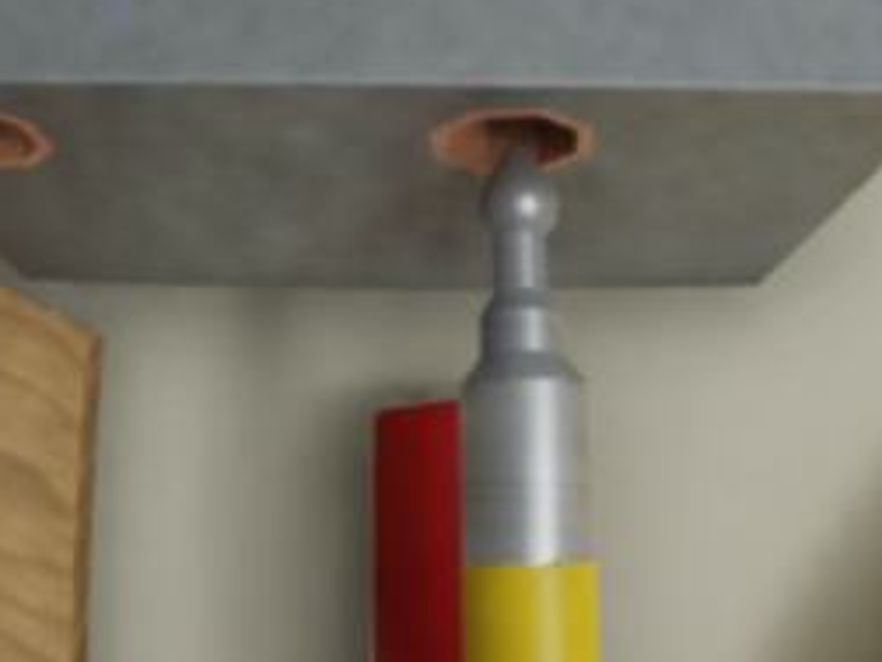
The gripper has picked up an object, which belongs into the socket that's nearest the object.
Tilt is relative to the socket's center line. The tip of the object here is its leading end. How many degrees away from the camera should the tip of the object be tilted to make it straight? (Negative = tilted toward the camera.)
3°
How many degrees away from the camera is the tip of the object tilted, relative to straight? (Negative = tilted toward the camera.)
-3°
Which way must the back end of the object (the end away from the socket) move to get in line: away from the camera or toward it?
Toward it
